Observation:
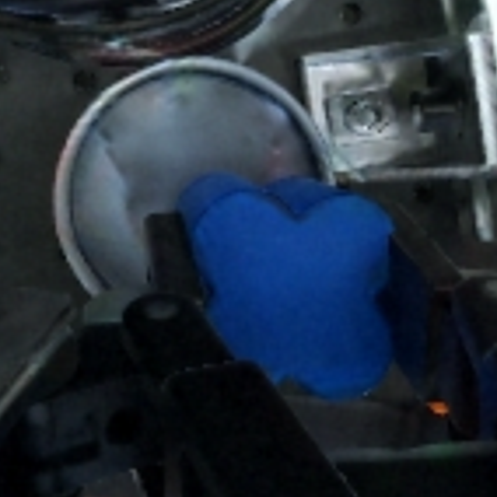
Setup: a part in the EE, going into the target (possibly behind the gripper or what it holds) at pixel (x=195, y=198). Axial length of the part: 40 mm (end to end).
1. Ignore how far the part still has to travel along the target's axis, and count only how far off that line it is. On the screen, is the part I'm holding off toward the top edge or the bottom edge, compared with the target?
bottom

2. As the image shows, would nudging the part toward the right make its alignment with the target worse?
Yes
